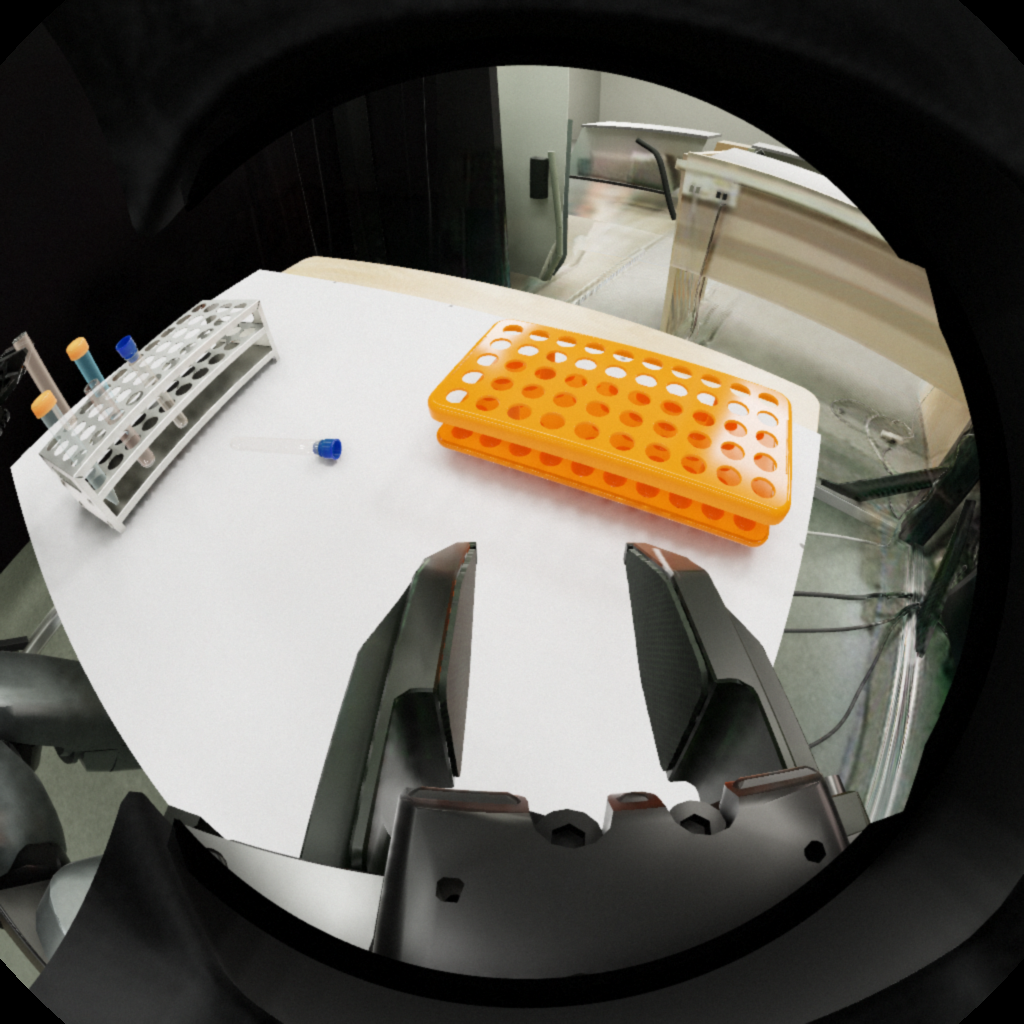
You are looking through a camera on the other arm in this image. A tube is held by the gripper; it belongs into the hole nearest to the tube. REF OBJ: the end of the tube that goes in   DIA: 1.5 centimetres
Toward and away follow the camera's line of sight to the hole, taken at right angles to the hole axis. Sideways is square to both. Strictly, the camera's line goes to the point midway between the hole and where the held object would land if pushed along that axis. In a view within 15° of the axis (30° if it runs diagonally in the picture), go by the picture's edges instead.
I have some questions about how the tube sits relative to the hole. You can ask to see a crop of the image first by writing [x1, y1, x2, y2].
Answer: [30, 370, 130, 470]
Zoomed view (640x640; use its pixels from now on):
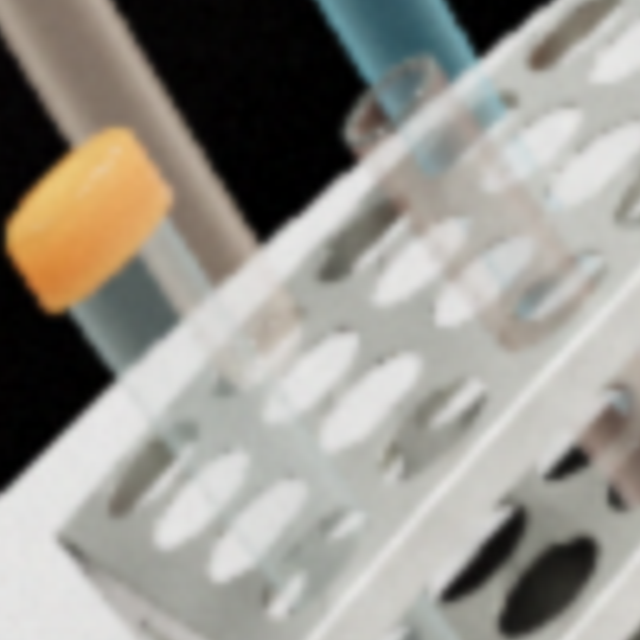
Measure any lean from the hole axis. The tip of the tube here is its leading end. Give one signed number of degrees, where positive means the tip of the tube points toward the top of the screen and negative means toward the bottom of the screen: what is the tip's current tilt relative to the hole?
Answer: -2
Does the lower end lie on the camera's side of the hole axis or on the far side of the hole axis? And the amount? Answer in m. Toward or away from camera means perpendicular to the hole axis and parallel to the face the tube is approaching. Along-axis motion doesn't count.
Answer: Unclear from this view: somewhere between 0.0040 m to the camera's side and 0.0080 m to the far side. I'd look again from closer, or from another side.
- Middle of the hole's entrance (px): [310, 375]
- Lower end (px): [278, 370]
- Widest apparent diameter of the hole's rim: 128 px
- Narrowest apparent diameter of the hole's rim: 44 px
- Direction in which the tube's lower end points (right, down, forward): [0.02, 0.63, 0.78]
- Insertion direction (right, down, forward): [0.03, 0.60, 0.80]
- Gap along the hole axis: 0.0024 m
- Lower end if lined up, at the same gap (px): [301, 362]
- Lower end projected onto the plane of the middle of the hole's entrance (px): [287, 383]
